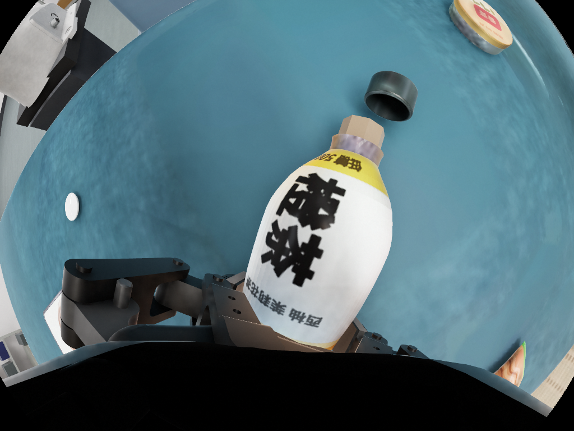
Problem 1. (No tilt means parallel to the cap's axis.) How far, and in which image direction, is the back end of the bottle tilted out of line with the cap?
3° to the right
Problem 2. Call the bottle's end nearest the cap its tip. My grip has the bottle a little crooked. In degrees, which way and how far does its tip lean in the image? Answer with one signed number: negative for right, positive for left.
3°
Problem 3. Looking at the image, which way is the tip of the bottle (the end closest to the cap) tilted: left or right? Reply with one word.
left
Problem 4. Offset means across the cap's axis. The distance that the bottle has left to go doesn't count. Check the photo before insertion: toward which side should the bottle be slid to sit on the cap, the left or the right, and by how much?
The right, 8.7 mm
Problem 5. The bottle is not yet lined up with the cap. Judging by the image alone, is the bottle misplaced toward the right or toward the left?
Toward the left
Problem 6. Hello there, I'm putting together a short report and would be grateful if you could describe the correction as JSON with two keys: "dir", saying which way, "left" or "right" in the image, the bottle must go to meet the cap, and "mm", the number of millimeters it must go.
{"dir": "right", "mm": 8.7}
